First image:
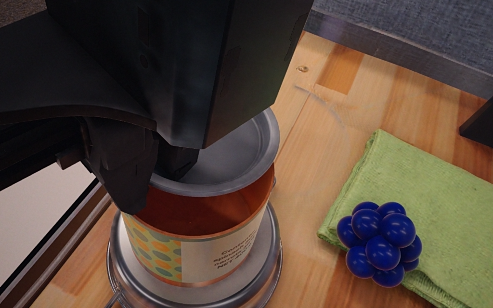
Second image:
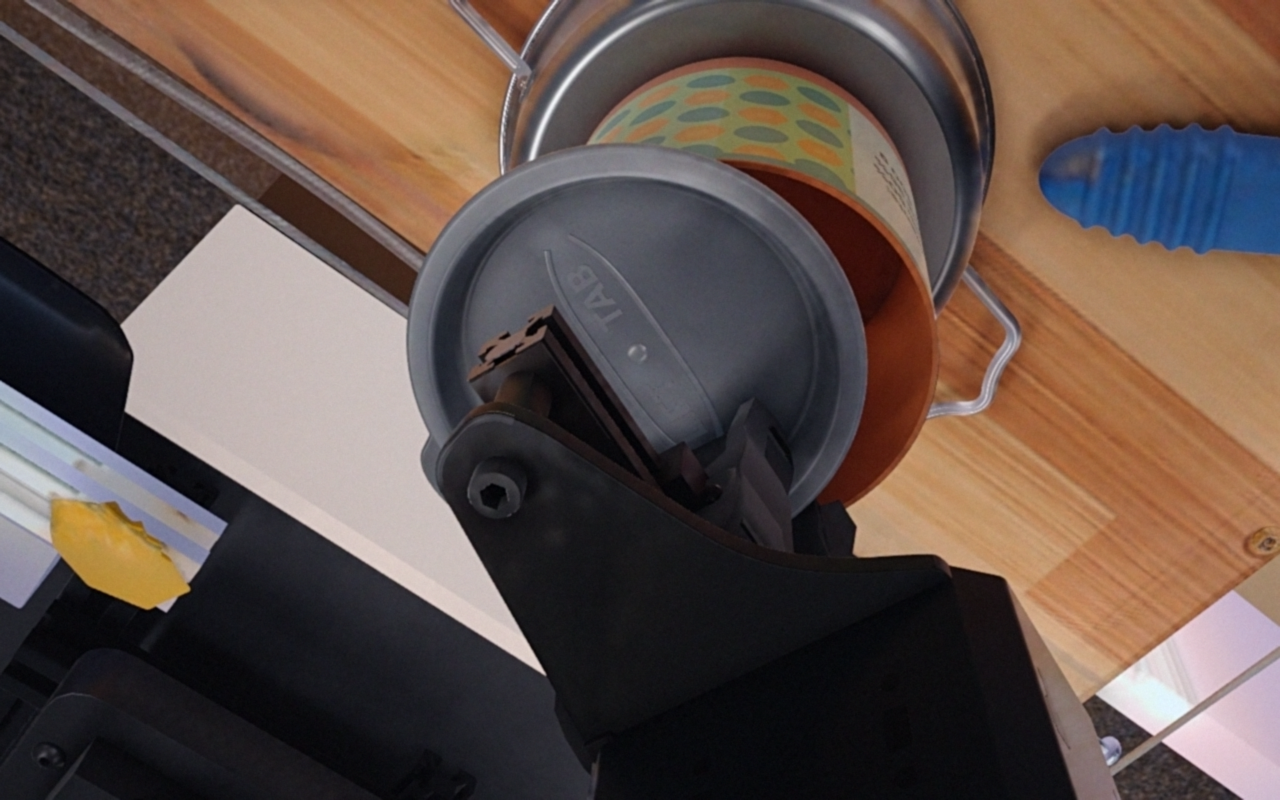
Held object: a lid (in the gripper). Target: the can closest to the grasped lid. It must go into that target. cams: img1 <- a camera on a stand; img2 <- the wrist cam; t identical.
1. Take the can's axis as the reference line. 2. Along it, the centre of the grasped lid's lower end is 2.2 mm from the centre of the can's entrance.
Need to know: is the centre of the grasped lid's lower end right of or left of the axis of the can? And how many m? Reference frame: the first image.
Right, 0.0005 m
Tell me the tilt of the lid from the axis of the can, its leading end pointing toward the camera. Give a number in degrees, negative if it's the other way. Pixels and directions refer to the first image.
3
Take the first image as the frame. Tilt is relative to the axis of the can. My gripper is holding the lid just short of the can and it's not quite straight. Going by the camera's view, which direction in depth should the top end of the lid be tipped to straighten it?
Toward the camera
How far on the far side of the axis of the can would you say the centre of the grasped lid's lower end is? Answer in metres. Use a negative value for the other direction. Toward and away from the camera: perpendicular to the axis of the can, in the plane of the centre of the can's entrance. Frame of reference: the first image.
0.0123
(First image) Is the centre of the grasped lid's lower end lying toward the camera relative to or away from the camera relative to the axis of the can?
Away
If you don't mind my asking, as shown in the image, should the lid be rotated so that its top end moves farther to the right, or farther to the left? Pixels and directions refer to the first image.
Its top end should move 2° farther to the left.
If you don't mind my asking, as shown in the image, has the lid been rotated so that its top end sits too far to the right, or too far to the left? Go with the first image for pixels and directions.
Its top end sits 2° too far to the right.
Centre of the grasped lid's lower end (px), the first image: (197,135)
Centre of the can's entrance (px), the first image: (195,163)
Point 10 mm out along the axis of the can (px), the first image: (196,148)
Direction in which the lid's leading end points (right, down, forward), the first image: [-0.15, 0.63, 0.76]
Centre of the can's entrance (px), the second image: (721,364)
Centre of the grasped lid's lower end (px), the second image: (638,352)
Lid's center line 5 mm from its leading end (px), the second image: (633,367)
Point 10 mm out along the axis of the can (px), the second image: (718,398)
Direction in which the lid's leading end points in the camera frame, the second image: [0.14, -0.46, 0.88]
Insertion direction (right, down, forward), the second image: [0.09, -0.49, 0.87]
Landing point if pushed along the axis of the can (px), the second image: (639,345)
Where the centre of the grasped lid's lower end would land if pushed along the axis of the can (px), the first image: (197,138)
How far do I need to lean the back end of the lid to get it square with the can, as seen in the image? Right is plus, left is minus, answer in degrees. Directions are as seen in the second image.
3°
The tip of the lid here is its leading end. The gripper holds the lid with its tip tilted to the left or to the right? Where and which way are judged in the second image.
The tip is tilted to the right.
